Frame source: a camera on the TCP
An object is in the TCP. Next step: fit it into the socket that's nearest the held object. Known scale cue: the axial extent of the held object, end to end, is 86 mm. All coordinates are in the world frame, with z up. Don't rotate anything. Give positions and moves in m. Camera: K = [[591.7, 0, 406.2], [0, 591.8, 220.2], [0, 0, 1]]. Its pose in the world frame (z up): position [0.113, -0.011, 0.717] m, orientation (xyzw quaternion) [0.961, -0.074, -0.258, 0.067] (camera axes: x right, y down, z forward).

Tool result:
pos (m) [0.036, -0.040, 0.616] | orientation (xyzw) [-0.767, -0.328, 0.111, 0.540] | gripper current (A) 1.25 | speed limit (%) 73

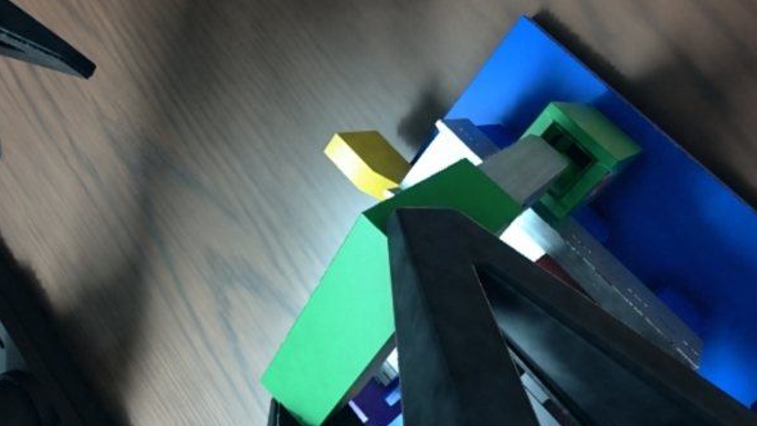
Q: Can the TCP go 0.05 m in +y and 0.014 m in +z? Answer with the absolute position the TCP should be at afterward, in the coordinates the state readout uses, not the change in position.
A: [0.036, 0.010, 0.630]
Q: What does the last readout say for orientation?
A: [-0.767, -0.328, 0.111, 0.540]
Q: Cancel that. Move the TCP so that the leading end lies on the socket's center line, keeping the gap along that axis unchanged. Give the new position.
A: [0.039, -0.041, 0.616]
